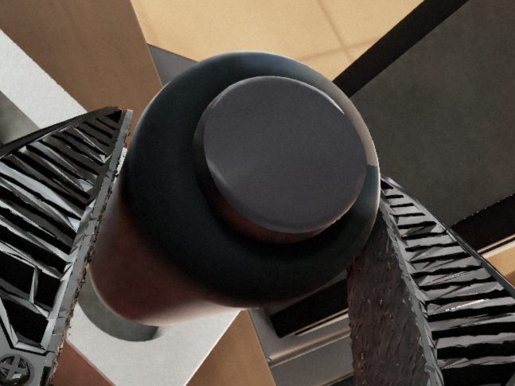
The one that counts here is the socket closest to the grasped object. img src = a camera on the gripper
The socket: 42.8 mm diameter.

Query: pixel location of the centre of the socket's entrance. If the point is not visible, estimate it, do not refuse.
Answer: [134, 275]
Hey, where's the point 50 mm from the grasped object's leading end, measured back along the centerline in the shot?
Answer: [181, 235]
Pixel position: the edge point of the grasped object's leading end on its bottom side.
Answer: [143, 324]
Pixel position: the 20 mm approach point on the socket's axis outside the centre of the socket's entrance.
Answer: [155, 257]
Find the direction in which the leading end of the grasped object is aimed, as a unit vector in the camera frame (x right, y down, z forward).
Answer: [-0.25, 0.34, 0.91]
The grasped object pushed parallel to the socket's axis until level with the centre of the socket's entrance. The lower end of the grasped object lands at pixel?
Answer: [133, 274]
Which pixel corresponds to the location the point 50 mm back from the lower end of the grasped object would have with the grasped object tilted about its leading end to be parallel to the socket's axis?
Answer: [210, 211]
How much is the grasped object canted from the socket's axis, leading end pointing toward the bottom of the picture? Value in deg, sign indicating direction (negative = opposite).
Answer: -8
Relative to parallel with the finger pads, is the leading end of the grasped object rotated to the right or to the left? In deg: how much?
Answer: left, 4°
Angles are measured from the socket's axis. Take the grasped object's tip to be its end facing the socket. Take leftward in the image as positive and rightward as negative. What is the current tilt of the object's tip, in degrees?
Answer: -9°
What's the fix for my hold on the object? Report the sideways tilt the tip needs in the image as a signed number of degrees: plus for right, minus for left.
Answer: -9°
